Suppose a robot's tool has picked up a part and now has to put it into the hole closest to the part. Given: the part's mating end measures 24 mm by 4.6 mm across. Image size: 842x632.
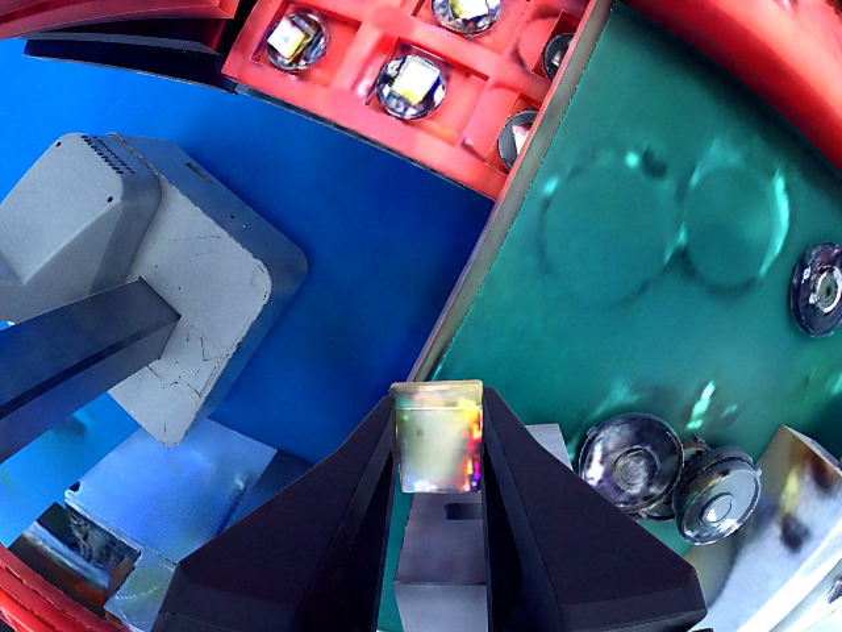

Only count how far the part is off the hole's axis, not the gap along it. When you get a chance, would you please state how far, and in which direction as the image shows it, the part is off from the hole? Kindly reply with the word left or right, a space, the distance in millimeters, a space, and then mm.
left 12.9 mm
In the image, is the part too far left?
Yes
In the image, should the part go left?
No
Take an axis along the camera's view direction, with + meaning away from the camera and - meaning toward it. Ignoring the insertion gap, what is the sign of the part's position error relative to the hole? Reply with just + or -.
-
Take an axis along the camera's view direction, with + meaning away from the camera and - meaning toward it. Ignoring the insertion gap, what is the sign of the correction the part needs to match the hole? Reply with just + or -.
+
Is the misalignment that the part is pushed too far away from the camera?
No
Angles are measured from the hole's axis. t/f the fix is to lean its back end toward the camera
true
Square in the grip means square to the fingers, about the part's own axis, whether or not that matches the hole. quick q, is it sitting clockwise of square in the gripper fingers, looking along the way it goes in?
yes
